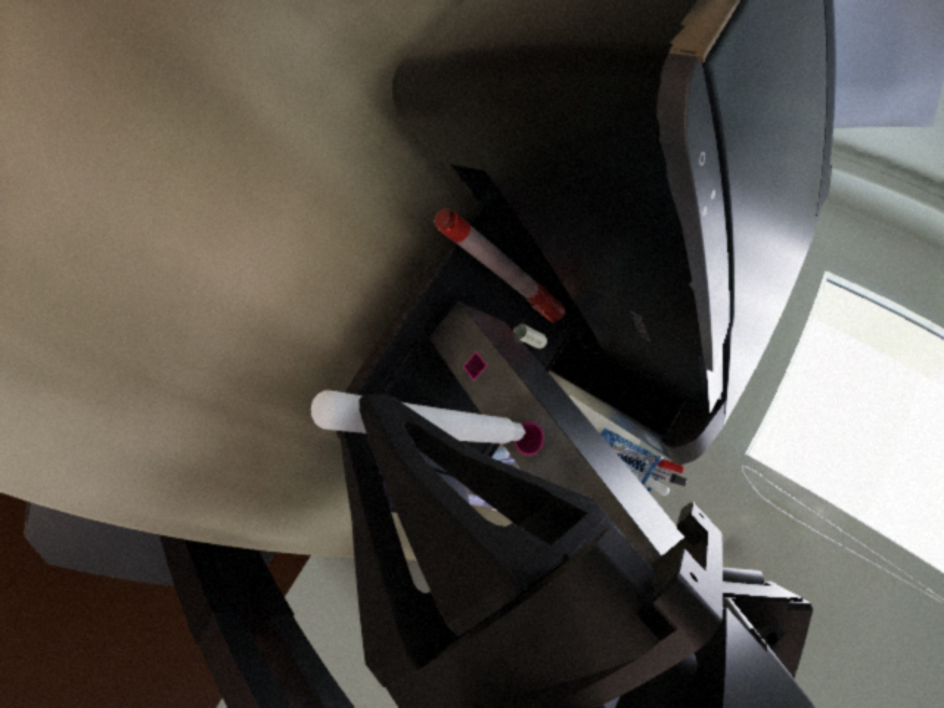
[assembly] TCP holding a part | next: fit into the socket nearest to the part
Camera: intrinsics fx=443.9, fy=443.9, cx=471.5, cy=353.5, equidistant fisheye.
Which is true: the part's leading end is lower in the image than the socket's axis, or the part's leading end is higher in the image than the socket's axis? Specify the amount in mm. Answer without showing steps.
3 mm higher

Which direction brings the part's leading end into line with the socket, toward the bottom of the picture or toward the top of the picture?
Down

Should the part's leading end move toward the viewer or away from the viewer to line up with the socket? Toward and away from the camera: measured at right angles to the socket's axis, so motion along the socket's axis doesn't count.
Toward

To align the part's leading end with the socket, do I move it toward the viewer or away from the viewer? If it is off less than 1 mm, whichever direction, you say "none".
Toward
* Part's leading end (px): [524, 432]
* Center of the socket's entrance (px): [528, 438]
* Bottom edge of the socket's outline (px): [527, 453]
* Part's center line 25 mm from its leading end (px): [495, 429]
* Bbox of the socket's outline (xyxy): [516, 423, 542, 453]
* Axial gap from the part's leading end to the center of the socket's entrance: 1 mm
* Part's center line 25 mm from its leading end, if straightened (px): [495, 429]
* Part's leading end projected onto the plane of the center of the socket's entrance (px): [524, 432]
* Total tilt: 0.4 degrees
